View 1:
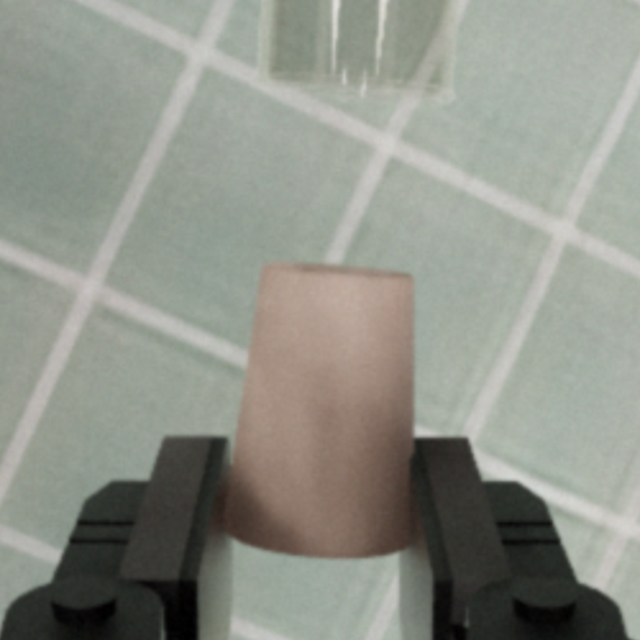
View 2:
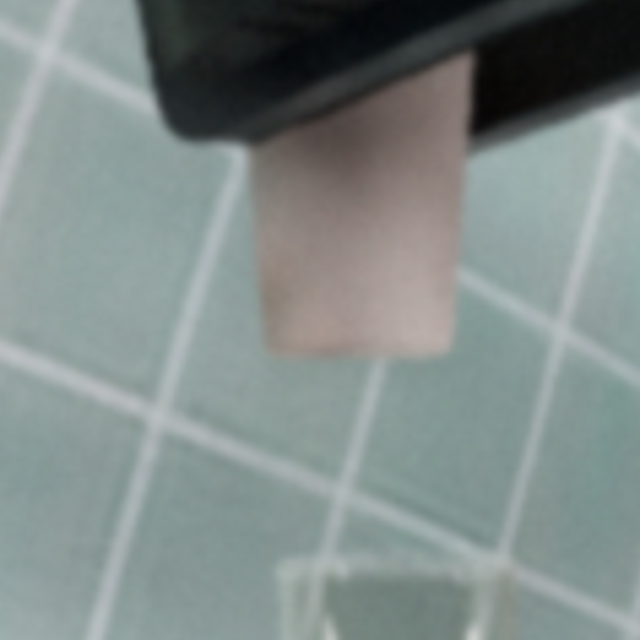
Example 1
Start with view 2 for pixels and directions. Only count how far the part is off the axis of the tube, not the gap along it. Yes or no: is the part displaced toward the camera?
No

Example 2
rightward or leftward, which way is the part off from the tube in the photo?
leftward

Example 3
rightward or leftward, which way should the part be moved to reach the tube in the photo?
rightward
